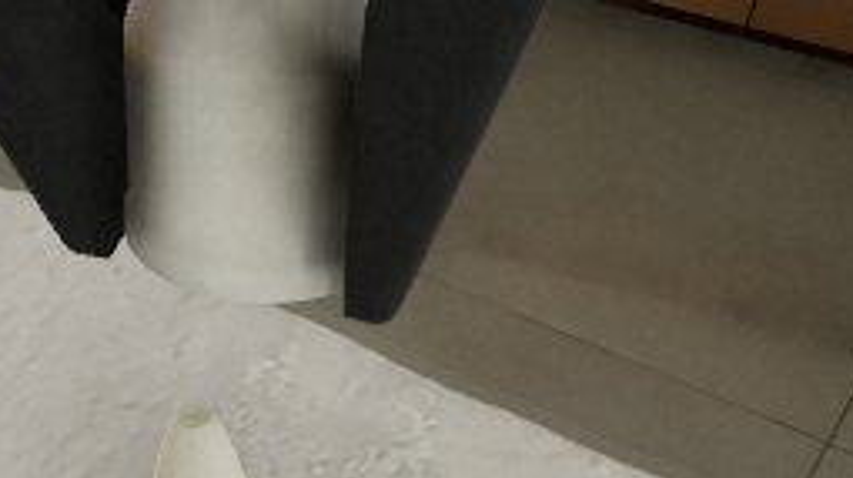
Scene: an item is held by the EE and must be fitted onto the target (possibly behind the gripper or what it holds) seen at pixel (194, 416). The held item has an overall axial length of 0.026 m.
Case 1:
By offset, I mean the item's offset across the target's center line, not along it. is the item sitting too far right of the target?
yes
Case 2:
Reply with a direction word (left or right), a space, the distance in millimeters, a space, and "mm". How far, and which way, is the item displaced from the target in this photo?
right 4.6 mm
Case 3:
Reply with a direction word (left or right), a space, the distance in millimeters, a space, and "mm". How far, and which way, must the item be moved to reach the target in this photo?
left 4.6 mm
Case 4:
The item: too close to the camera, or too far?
Too far
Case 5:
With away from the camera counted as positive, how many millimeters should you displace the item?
-5.8 mm
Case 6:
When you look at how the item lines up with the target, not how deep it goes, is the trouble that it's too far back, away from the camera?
Yes
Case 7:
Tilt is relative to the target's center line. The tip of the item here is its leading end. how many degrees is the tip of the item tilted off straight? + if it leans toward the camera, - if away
+4°
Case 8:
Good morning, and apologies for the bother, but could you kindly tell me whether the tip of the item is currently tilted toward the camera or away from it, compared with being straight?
Toward
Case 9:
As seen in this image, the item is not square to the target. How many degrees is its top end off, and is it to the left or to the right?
2 degrees, to the right
